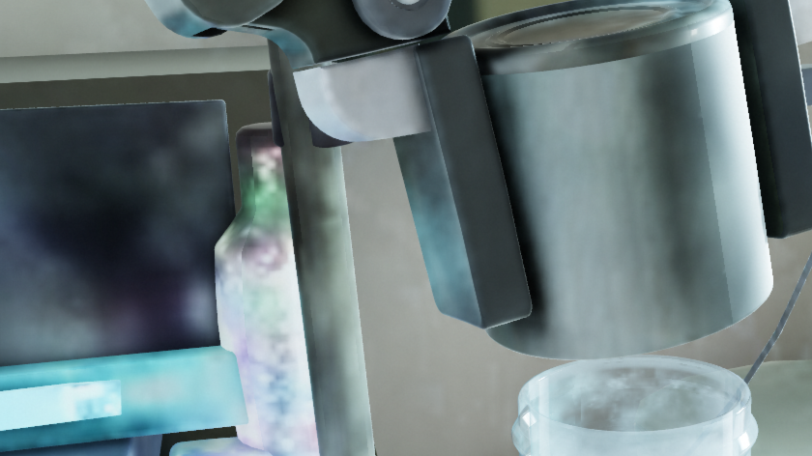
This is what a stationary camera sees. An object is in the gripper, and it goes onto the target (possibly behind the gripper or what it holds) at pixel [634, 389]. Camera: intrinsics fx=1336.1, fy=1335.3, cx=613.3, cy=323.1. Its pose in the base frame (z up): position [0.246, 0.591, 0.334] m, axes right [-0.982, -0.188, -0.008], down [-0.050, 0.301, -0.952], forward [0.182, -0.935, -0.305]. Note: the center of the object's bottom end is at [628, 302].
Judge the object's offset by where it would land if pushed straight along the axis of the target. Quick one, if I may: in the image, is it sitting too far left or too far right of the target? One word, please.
left

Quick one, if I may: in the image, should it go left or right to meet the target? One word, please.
right

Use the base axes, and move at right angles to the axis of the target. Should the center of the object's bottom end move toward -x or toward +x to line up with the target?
-x

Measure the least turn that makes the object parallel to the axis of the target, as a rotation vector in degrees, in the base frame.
[5, -7, 0]

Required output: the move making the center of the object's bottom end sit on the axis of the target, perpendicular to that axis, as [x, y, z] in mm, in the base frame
[-1.4, 2.3, 0.0]

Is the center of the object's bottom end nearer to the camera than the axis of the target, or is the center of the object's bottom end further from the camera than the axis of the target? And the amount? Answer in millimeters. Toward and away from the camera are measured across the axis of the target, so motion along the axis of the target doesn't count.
2.5 mm further

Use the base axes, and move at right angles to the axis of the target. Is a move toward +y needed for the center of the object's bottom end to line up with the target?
yes

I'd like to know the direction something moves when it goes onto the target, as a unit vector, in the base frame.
[0.00, 0.00, -1.00]

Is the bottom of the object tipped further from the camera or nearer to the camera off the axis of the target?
further

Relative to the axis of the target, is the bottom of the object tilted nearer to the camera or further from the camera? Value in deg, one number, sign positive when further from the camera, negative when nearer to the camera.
3.9

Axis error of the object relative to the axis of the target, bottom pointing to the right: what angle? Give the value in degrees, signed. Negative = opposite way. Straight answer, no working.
8.1
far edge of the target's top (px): [634, 351]
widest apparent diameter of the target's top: 235 px
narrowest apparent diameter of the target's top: 81 px
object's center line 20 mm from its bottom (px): [607, 172]
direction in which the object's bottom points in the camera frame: [0.15, 0.92, 0.36]
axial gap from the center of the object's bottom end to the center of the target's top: 12.8 mm
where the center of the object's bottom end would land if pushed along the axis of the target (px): [628, 384]
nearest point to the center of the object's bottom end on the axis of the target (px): [634, 307]
